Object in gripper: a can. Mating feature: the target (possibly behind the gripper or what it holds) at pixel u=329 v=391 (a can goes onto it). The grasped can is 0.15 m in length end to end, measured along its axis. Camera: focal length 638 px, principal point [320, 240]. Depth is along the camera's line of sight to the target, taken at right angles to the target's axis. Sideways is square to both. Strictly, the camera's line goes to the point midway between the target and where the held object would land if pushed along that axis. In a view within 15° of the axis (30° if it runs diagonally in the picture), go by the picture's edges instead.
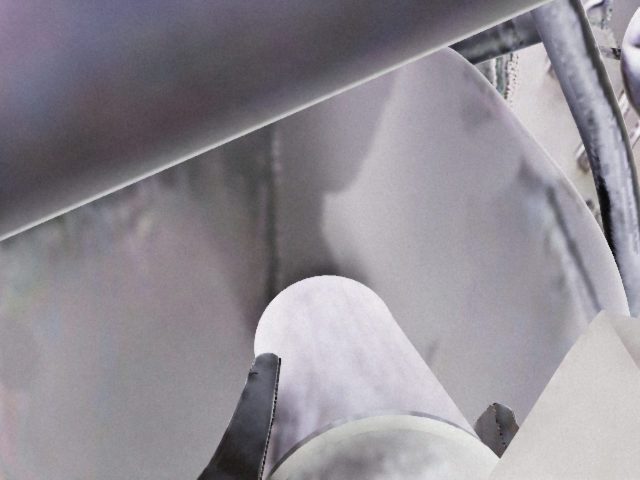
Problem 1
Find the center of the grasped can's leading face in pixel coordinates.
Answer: [326, 344]
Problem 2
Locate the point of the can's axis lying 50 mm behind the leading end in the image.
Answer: [342, 399]
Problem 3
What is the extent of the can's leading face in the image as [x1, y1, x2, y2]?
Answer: [255, 274, 395, 411]
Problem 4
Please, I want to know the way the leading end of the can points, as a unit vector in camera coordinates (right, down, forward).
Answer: [-0.09, -0.16, 0.98]
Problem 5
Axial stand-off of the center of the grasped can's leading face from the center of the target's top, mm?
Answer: 15 mm
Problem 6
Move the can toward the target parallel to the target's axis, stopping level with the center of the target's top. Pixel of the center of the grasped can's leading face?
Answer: [320, 333]
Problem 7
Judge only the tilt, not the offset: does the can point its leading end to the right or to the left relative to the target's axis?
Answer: Right
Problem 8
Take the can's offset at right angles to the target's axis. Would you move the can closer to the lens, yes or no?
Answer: No
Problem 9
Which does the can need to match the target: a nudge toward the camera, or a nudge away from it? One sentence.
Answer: It needs a nudge away from the camera.
